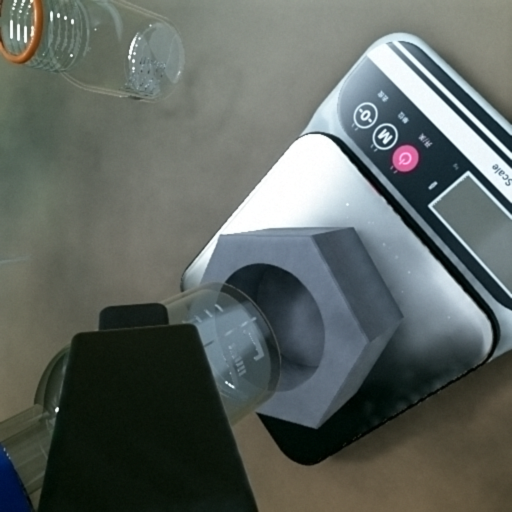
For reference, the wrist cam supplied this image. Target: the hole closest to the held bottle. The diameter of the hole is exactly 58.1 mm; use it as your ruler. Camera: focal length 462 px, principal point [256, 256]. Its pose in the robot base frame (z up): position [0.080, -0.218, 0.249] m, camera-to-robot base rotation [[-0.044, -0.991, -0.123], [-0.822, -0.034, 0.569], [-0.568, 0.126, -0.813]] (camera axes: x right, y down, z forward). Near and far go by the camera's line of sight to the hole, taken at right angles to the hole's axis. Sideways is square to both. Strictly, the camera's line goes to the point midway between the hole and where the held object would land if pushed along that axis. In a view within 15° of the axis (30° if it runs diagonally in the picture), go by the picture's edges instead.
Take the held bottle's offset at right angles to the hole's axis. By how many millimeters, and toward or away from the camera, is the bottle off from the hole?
4.9 mm away from the camera.
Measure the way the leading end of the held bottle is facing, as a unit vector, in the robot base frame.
[0.17, -0.17, -0.97]
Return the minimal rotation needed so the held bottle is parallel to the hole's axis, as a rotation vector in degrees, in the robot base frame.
[10, 10, 0]
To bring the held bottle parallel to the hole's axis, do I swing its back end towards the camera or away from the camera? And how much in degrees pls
13° towards
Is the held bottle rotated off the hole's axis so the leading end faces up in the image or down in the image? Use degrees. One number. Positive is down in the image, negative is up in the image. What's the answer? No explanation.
-5
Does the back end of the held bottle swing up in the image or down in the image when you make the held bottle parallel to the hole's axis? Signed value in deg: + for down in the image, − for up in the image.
-5
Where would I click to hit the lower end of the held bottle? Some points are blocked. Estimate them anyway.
[235, 340]
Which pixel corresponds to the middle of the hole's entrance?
[265, 327]
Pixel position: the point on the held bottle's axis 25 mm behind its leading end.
[189, 367]
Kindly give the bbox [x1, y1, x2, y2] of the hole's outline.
[214, 263, 324, 391]
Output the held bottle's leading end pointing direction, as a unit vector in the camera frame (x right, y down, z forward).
[0.68, -0.29, 0.67]
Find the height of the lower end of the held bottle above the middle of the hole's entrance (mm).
16.3
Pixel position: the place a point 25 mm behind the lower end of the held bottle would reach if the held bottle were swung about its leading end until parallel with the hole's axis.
[195, 359]
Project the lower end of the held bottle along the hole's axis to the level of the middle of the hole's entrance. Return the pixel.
[257, 330]
